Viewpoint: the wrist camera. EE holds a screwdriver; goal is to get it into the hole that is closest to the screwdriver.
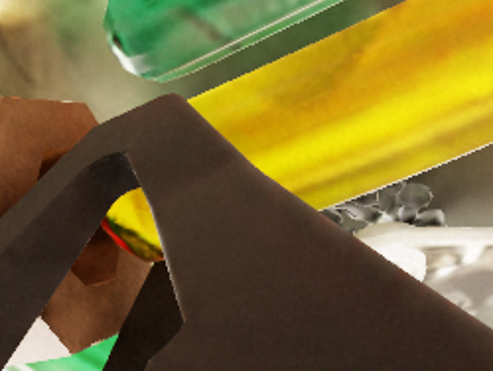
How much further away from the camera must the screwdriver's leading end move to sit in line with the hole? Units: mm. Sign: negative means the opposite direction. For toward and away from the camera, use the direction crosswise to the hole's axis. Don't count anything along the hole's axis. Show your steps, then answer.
Leading end at (113, 207), hole at (80, 215)
Gap along the axis ≈ 2.1 mm
Pushed straight in, it lands at (102, 210)
Its miss has a component of 22.7 px away from the camera
Scale that way ≈ 3.75 px/mm
Offset = 22.7 / 3.75 = 6.1 mm
Answer: -6.1

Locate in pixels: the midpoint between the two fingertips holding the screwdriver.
(177, 172)

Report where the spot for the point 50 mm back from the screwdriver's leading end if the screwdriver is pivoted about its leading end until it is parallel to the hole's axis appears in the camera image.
(430, 82)
